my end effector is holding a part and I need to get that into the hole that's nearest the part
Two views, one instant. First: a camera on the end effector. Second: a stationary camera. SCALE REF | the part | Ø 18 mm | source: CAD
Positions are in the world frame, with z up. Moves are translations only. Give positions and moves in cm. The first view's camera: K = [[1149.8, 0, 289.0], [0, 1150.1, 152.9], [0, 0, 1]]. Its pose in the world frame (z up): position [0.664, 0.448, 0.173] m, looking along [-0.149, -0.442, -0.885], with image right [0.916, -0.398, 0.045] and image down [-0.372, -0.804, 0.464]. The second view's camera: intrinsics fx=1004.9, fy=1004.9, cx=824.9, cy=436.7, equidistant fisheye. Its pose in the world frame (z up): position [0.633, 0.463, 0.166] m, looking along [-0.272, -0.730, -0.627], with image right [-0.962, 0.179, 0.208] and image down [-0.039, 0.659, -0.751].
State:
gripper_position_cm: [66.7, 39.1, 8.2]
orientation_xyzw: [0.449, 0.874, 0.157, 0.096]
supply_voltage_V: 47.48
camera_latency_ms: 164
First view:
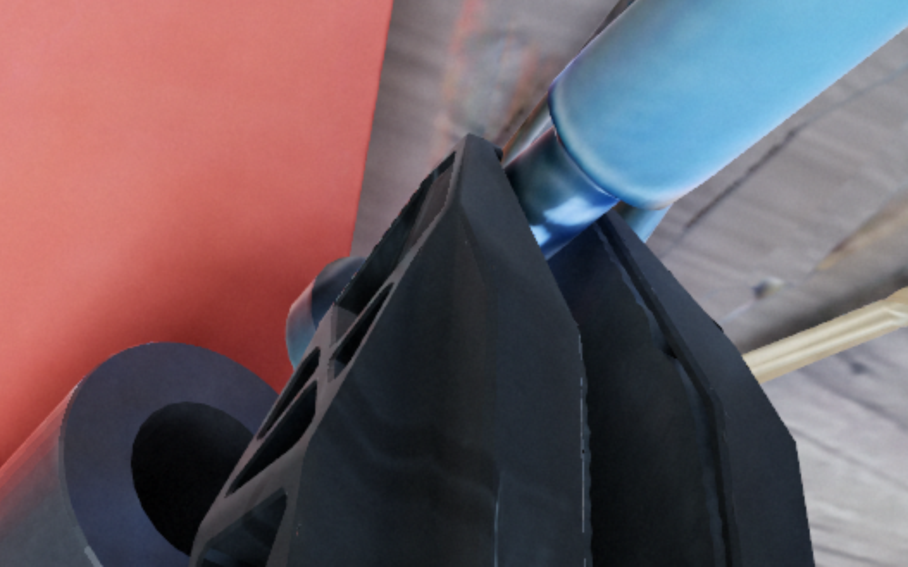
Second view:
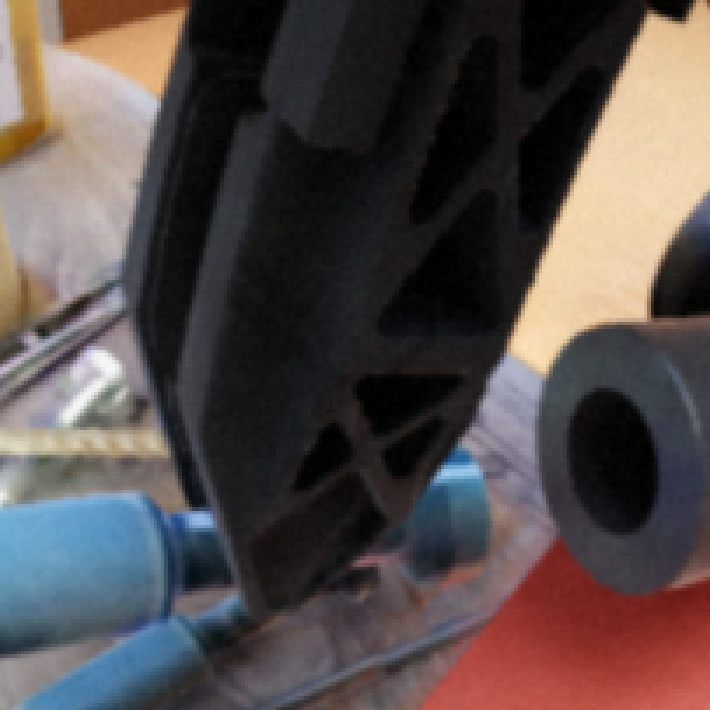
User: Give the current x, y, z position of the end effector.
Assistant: [66.7, 39.1, 8.2]

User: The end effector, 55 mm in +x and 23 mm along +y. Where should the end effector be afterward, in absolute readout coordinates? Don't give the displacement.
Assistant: [72.2, 41.4, 8.2]
